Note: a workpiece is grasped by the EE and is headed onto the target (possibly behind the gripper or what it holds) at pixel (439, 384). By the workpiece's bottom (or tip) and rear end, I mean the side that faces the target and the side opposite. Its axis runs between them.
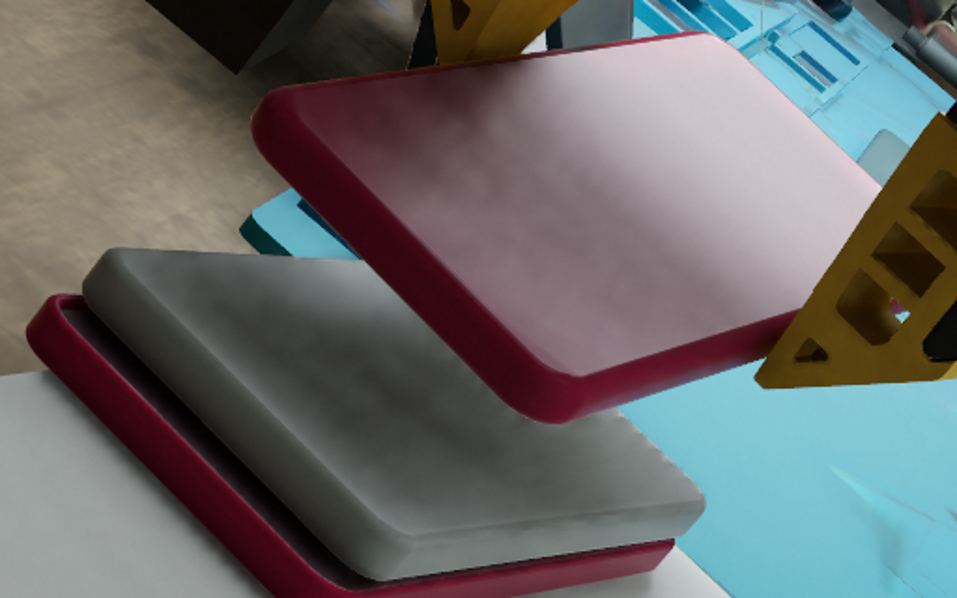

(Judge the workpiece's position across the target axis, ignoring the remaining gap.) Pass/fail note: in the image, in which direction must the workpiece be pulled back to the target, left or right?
Left
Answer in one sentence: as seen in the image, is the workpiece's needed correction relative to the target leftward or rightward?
Its needed correction is leftward.
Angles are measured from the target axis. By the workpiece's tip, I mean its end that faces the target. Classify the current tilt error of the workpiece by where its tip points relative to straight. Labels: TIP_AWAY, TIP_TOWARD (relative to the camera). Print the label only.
TIP_AWAY
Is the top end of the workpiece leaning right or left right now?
Left
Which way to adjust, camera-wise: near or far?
Near.
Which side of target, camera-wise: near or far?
Far.
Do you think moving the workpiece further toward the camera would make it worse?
No
